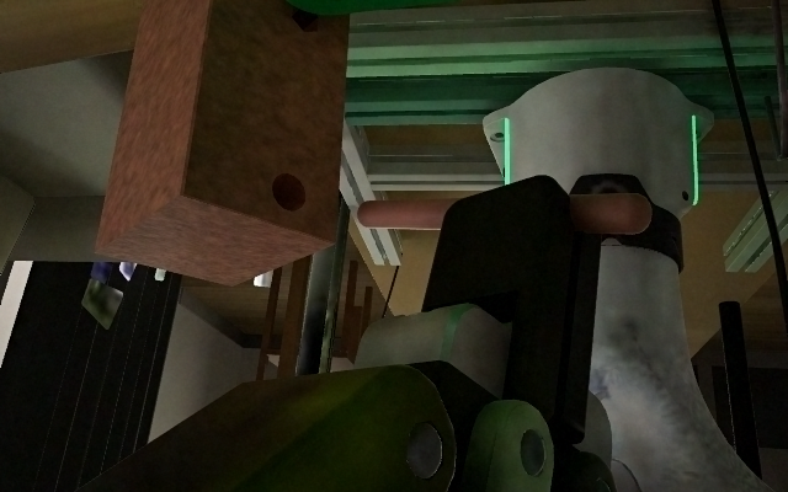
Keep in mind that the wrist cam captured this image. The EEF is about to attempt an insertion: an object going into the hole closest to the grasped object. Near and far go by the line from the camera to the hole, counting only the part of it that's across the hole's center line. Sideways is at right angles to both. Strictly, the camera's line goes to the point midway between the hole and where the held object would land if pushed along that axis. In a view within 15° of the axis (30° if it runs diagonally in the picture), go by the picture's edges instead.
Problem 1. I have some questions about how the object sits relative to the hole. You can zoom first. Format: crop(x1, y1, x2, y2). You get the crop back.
crop(240, 90, 500, 350)
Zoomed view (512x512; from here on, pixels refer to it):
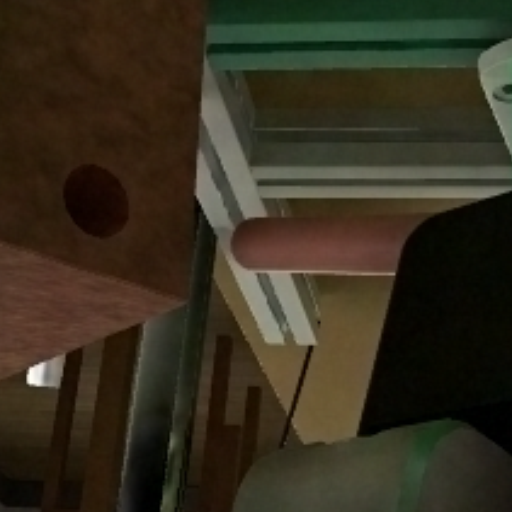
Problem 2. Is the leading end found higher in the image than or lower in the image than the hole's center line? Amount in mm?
Lower, 11.2 mm
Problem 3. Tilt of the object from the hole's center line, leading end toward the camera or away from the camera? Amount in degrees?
Away, 9°
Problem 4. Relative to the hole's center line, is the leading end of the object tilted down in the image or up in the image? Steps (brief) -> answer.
Leading end at (244, 244)
20 mm back along its center line: (369, 244)
If it were straight, that would be at (372, 188)
The difference has a component of 47.4 px down in the image
At about 10.08 px/mm, that's 47.4 / 10.08 = 4.7 mm
Its tail end leans asin(4.7 / 20) = 14° that way, so its leading end points up in the image
=> Up
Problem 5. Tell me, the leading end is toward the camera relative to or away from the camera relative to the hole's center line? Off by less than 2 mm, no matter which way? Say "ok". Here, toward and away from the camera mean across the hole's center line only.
Away
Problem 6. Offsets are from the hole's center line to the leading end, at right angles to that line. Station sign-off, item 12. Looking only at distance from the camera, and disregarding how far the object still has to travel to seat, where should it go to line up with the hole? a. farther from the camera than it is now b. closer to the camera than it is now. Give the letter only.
b
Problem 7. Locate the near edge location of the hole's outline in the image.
(68, 213)
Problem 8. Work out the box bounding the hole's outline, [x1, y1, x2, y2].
[63, 164, 129, 238]
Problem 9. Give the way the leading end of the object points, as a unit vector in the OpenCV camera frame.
[-0.64, -0.03, 0.76]
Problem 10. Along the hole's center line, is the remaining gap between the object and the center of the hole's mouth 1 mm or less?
No
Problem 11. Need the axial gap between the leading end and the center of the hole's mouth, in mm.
6.8 mm
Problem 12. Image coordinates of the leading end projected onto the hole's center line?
(133, 181)
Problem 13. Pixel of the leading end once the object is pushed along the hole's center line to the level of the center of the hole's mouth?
(206, 261)
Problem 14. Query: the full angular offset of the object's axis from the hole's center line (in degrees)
16°
